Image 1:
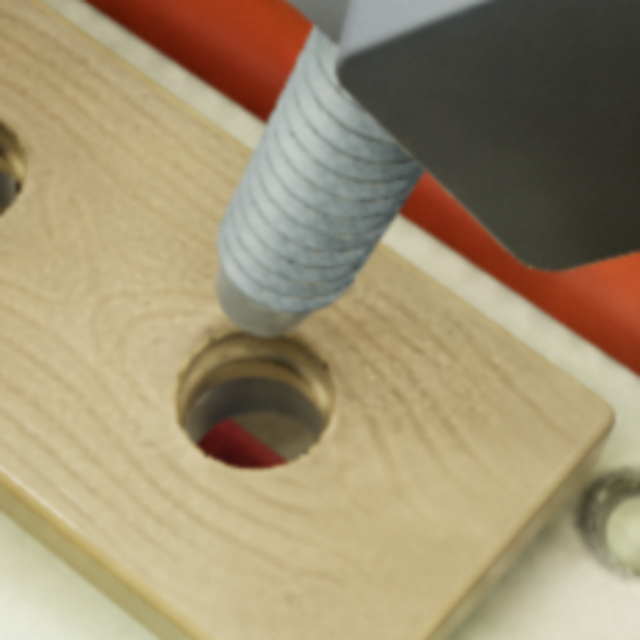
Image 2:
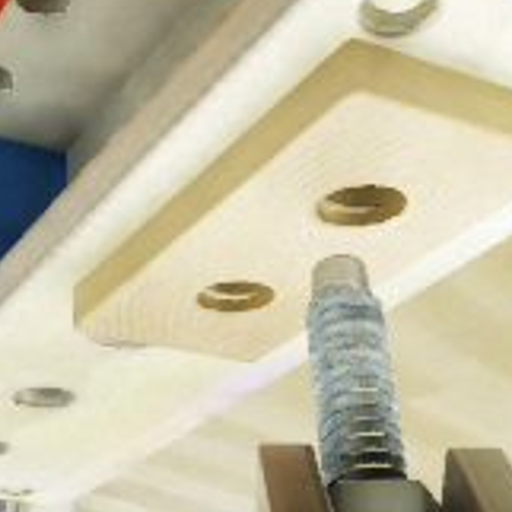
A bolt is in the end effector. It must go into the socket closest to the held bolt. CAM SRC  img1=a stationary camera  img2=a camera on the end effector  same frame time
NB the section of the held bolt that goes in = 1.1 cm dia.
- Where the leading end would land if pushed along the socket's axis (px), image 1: [261, 355]
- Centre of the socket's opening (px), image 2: [361, 207]
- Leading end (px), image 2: [338, 270]
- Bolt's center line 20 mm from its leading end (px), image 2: [352, 379]
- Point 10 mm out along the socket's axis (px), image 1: [254, 339]
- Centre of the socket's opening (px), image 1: [254, 397]
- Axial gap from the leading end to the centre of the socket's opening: 10.2 mm
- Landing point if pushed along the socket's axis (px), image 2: [333, 209]

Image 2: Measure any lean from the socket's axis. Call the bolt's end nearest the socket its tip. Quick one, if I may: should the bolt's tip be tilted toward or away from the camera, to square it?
Toward

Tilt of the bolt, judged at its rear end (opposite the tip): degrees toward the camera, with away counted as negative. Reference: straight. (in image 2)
15°
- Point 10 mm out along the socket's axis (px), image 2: [366, 267]
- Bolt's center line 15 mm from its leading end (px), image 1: [314, 202]
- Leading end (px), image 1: [262, 294]

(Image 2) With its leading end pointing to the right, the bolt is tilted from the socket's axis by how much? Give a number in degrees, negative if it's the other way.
-3

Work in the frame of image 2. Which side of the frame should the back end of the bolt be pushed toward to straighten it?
Left
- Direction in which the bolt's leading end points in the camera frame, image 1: [-0.25, 0.31, 0.92]
